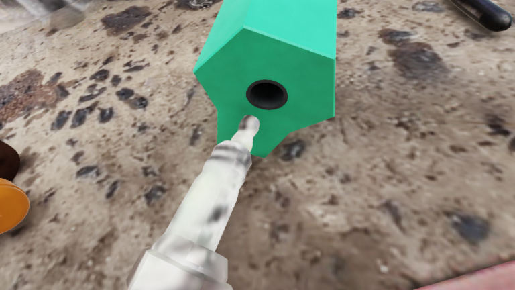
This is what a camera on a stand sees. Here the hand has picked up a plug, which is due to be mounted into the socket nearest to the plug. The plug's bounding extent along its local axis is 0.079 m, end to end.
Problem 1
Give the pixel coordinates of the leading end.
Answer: (251, 121)
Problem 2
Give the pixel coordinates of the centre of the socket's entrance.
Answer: (266, 95)
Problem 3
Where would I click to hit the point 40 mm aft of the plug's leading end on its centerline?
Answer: (175, 269)
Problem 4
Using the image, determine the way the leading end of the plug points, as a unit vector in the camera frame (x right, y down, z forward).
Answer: [0.37, -0.79, 0.49]
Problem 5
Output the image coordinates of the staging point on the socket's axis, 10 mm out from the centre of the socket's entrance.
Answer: (261, 118)
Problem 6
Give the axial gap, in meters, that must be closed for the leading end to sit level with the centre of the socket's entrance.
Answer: 0.018 m
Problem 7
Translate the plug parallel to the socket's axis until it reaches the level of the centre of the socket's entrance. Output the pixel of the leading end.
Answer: (262, 76)
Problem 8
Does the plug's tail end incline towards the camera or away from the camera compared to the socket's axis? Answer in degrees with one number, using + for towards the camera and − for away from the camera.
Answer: 1
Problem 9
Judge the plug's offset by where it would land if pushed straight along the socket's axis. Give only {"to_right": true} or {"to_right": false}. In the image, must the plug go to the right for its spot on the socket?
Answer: {"to_right": true}
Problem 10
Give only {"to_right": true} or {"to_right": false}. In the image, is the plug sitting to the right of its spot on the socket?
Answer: {"to_right": false}
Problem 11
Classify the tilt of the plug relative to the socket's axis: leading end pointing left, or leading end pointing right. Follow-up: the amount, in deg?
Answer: right, 12 deg
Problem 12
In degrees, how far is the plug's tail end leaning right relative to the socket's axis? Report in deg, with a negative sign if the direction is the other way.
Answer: -12
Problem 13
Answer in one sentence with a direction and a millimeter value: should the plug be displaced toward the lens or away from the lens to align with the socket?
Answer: It should be displaced 9 mm away from the lens.
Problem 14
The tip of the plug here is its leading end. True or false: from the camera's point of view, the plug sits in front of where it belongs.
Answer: True
